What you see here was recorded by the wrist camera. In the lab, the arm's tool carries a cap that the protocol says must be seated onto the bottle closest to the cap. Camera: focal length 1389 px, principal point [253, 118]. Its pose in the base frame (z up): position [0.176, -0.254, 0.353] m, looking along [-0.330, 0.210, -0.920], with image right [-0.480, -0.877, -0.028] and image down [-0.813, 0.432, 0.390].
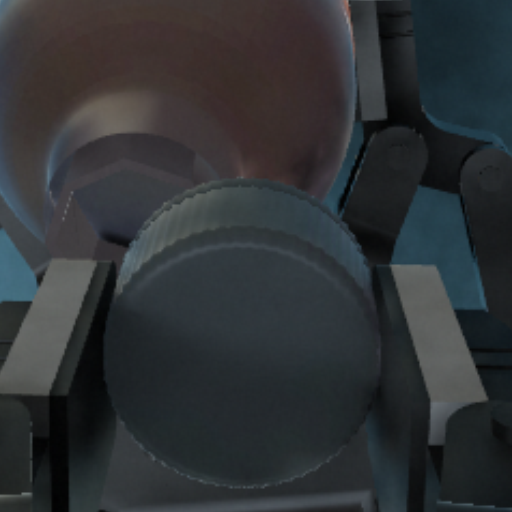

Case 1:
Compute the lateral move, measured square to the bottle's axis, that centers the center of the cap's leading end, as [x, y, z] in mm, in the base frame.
[1.5, 17.8, 0.0]
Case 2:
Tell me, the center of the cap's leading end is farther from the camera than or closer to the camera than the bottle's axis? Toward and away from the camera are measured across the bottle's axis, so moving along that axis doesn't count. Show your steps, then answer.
Leading end at [245, 298], bottle at [133, 239]
Gap along the axis ≈ 28.0 mm
Pushed straight on, it lands at [252, 193]
Its miss has a component of 62.8 px closer to the camera
Scale that way ≈ 6.53 px/mm
Offset = 62.8 / 6.53 = 9.6 mm
Final answer: closer
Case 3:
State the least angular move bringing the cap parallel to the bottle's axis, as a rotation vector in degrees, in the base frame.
[-5, -8, 0]
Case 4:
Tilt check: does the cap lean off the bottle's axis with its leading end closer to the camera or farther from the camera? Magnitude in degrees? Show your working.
If it were straight, the cap would be seen about 30° from end-on
It's seen about 21° from end-on
Its back end leans 30 - 21 = 9° closer to the camera, so its leading end points farther from the camera
Final answer: 9 degrees farther
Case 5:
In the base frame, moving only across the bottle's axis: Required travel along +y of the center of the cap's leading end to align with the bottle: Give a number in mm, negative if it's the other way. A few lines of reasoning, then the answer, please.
Move right ≈ -15.0 mm, along [-0.61, -0.79, 0.00]
Move farther from the camera ≈ 9.6 mm, along [-0.79, 0.61, 0.00]
y: -15.0 × -0.79 + 9.6 × 0.61 = 17.7 mm
Final answer: 17.7
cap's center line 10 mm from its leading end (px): [243, 331]
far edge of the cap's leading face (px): [225, 414]
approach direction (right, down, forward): [0.03, -0.39, 0.92]
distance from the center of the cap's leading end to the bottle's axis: 17.9 mm
